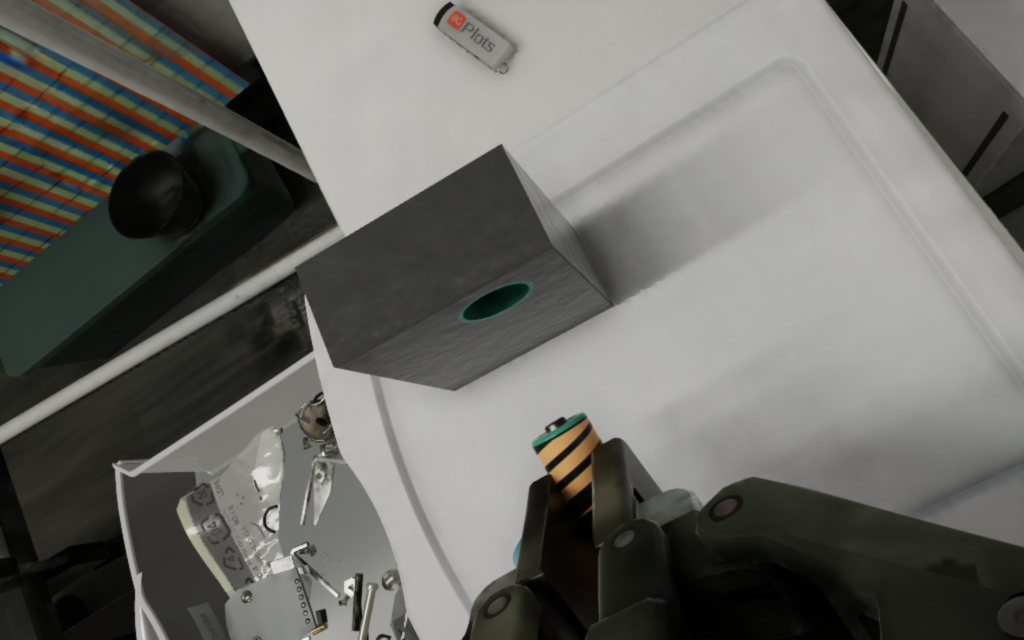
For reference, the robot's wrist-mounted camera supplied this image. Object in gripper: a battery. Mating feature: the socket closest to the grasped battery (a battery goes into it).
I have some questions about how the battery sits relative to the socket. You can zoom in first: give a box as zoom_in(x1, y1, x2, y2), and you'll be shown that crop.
zoom_in(340, 250, 640, 550)
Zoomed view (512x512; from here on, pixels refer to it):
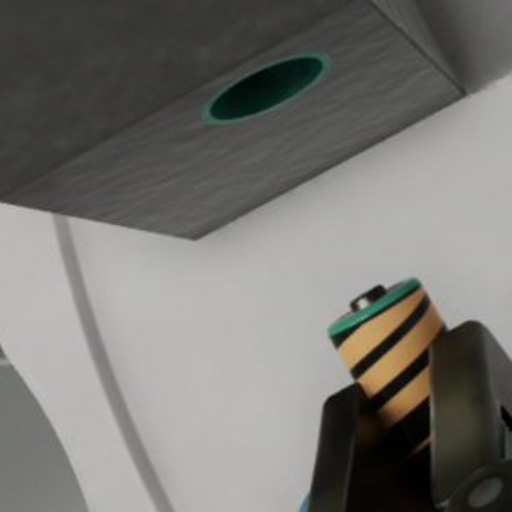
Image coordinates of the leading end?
(365, 293)
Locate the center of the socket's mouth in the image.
(266, 89)
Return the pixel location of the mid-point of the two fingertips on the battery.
(443, 416)
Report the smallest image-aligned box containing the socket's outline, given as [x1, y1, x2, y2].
[209, 57, 322, 119]
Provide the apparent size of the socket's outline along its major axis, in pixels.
123 px
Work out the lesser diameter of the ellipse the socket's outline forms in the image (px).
38 px
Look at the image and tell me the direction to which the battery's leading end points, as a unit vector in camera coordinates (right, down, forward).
[-0.51, -0.86, 0.08]
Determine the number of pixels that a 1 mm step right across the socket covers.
7.0
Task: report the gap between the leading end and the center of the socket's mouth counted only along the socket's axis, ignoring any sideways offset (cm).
3.3 cm
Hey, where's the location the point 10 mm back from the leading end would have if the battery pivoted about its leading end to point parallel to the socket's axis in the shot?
(397, 362)
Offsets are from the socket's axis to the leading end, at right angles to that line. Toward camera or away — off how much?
5 mm toward the camera.
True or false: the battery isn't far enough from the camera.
True
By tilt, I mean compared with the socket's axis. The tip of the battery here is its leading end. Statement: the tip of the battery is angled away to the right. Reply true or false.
false
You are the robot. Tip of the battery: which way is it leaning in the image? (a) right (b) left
b
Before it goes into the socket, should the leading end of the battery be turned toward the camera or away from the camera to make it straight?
away
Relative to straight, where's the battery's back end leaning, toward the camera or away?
It's leaning away from the camera.
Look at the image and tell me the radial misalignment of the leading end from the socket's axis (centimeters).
0.5 cm
